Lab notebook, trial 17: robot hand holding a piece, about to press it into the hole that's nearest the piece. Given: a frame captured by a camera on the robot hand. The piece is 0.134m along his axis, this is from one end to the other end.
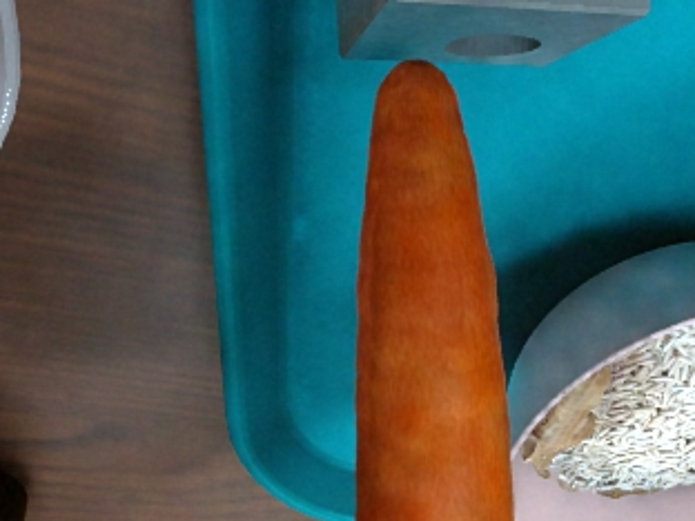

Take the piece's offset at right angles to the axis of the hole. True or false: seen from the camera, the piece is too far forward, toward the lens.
True
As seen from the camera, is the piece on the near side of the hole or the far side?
near
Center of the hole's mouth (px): (492, 46)
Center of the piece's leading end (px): (415, 57)
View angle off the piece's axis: 78°
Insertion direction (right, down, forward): [-0.03, -0.96, -0.27]
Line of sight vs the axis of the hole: 78°
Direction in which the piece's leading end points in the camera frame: [-0.03, -0.96, -0.27]
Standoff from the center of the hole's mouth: 0.4 cm
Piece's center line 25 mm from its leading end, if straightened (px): (422, 264)
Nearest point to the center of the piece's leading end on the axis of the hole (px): (493, 75)
